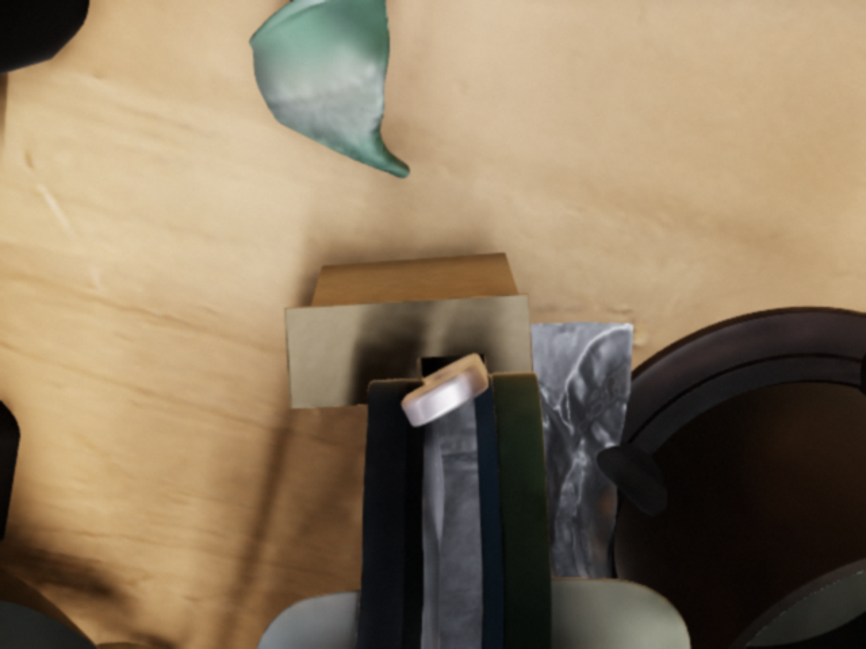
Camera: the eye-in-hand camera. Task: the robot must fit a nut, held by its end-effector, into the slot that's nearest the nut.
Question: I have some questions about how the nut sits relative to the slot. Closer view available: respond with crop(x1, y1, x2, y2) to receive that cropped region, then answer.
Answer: crop(400, 310, 540, 450)
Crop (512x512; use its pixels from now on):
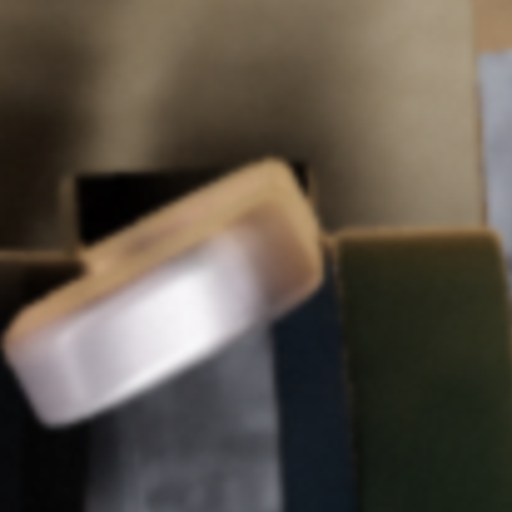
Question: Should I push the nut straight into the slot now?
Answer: No. Turn the nut 25° clockwise, as seen from its rear end. Then slide it straight in.
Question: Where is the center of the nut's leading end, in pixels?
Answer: (184, 246)
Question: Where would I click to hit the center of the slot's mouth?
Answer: (187, 218)
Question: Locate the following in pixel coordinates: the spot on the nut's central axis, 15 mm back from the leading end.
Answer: (167, 292)
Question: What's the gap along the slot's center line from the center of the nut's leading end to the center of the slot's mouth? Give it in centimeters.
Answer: Hard to tell when looking along the axis: probably 1.1 to 2.6 cm. A side view would help.
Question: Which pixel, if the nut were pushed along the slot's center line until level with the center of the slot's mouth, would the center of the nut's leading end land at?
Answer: (191, 209)
